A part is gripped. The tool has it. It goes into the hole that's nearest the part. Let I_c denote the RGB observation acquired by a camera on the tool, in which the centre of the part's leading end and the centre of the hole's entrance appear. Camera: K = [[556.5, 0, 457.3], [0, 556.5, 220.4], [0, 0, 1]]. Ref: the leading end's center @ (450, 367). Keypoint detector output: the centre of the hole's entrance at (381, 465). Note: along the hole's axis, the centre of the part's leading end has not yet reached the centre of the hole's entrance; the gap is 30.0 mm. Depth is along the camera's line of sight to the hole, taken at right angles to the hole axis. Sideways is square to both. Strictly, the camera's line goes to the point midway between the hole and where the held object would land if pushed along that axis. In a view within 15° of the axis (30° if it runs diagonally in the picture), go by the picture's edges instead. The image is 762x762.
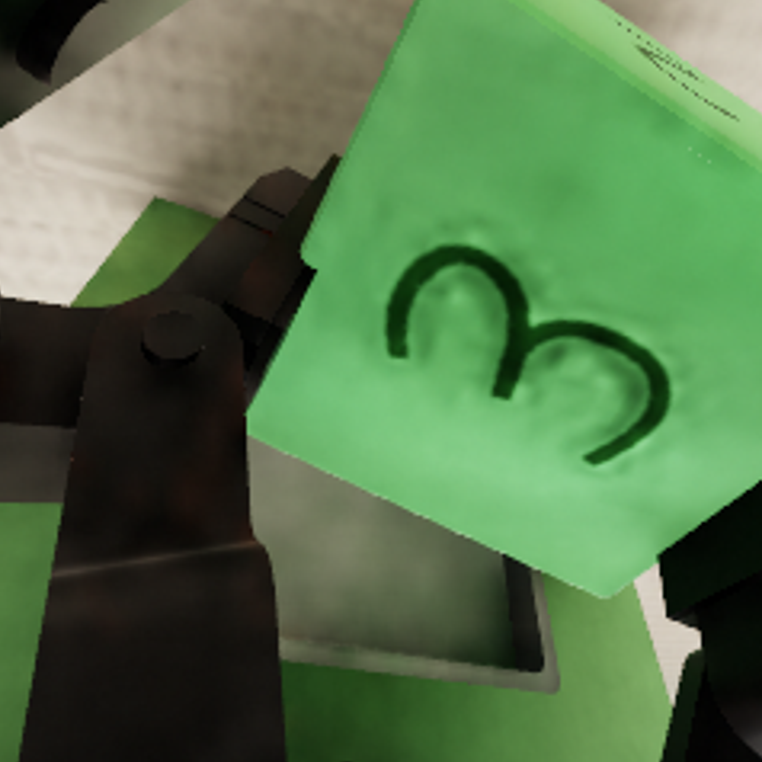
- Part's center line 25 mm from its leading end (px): (517, 289)
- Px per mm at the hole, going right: 4.5
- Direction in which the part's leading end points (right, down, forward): [-0.51, 0.72, 0.47]
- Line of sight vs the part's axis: 50°
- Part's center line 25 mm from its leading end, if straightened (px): (510, 283)
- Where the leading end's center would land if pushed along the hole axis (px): (393, 449)
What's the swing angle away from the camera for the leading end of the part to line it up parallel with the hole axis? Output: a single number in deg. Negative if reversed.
-1
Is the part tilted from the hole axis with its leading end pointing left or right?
Left
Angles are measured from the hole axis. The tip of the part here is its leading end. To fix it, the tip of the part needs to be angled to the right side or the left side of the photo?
It needs to be angled to the right side.
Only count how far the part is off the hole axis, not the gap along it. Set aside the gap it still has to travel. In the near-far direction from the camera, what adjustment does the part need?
Move it nearer the camera.
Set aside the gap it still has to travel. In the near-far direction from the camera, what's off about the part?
It's too far from the camera.
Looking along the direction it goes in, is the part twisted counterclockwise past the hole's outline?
No.
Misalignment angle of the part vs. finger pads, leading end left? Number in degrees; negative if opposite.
+3
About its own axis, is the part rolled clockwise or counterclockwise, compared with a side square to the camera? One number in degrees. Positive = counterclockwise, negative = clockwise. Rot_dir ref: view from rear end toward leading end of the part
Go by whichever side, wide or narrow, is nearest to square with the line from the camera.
+22
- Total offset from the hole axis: 5.7 mm
